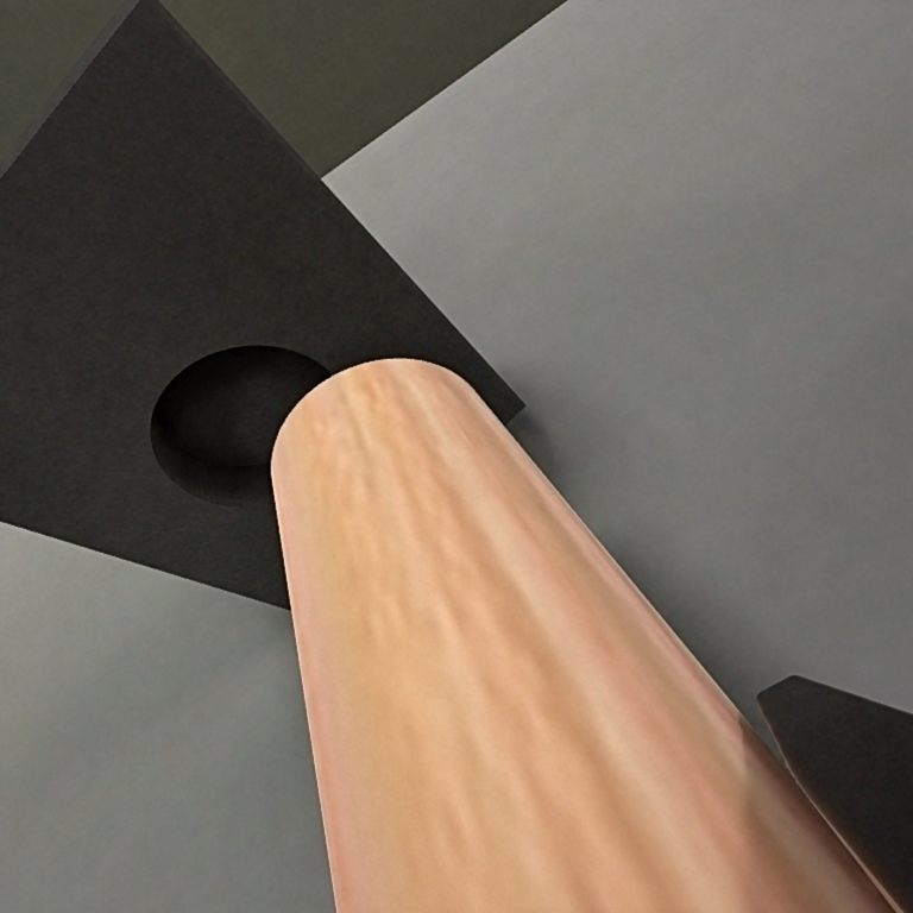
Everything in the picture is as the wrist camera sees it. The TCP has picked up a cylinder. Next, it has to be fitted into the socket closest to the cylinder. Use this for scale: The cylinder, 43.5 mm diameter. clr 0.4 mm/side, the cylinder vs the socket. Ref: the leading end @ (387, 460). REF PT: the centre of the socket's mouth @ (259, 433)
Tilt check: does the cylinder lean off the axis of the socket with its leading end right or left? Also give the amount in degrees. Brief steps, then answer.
Leading end at (387, 460)
50 mm back along its center line: (491, 687)
If it were straight, that would be at (516, 682)
The difference has a component of 26.8 px left
At about 7.93 px/mm, that's 26.8 / 7.93 = 3.4 mm
Its tail end leans asin(3.4 / 50) = 4° that way, so its leading end points right
So: right, 4°

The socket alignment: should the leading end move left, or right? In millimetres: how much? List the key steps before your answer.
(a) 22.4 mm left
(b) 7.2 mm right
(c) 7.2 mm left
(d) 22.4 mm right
Leading end at (387, 460), socket at (259, 433)
Gap along the axis ≈ 31.4 mm
Pushed straight in, it lands at (344, 386)
Its miss has a component of 97.1 px right
Scale that way ≈ 4.33 px/mm
Offset = 97.1 / 4.33 = 22.4 mm
So: a

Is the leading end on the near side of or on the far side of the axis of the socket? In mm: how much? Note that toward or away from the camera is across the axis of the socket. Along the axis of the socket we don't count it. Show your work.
Leading end at (387, 460), socket at (259, 433)
Gap along the axis ≈ 31.4 mm
Pushed straight in, it lands at (344, 386)
Its miss has a component of 15.0 px to the near side
Scale that way ≈ 3.63 px/mm
Offset = 15.0 / 3.63 = 4.1 mm
So: near side, 4.1 mm

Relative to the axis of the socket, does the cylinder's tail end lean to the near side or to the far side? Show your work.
Leading end at (387, 460)
50 mm back along its center line: (491, 687)
If it were straight, that would be at (516, 682)
The difference has a component of 6.2 px to the near side
At about 3.55 px/mm, that's 6.2 / 3.55 = 1.7 mm
Its tail end leans asin(1.7 / 50) = 2° that way, so its leading end points to the far side
So: near side

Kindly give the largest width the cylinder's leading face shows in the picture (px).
224 px

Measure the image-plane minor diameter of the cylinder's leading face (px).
176 px

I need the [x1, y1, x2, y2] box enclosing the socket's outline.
[150, 345, 352, 507]

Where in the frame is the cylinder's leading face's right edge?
(488, 423)

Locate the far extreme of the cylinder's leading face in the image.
(410, 533)

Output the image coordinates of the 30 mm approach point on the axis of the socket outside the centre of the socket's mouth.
(283, 515)

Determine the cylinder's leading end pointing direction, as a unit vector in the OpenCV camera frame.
[-0.36, -0.56, 0.75]

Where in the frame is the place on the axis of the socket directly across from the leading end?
(284, 520)
